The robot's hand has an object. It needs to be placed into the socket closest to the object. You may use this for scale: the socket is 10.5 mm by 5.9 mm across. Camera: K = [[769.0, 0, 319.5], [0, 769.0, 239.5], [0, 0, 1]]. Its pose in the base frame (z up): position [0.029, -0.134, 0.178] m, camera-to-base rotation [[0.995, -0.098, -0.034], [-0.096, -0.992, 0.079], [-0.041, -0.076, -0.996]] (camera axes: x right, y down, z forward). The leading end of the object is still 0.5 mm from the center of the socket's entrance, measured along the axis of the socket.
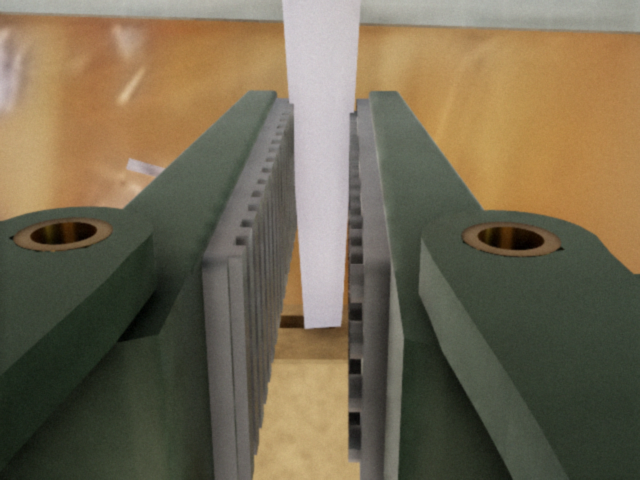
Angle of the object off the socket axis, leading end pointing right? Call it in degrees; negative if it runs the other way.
0

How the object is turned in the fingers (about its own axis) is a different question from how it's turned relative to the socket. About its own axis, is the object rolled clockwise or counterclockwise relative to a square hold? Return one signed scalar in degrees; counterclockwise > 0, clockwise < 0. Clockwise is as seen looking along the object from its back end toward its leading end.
-1

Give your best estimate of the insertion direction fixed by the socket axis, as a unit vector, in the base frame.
[-0.09, -0.93, -0.36]

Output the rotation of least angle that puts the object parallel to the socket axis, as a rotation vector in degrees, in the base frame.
[-4, 0, 0]

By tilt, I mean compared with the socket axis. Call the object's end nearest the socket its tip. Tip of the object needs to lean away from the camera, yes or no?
No

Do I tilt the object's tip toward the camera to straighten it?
Yes.

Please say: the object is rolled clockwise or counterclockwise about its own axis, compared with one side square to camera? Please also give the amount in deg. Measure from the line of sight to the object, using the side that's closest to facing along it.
3° clockwise

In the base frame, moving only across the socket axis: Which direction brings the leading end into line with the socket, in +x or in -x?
-x

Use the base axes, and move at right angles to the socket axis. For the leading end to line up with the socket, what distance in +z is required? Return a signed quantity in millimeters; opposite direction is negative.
-1.9

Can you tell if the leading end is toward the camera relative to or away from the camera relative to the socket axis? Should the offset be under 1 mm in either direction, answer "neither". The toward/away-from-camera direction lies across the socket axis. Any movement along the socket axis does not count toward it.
Toward

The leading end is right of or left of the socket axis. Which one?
Right

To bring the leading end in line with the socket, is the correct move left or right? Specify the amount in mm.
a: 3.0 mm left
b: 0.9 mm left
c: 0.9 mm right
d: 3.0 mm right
a

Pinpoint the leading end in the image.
(323, 324)

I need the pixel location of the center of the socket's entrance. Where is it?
(306, 321)

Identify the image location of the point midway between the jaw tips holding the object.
(322, 167)

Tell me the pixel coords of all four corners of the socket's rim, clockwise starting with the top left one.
(278, 315), (336, 315), (335, 328), (275, 328)

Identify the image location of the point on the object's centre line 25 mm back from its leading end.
(321, 185)

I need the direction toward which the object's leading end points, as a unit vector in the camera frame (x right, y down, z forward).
[0.01, 0.94, 0.35]

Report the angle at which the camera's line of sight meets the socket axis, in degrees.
67

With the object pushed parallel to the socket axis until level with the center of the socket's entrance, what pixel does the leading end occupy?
(323, 326)
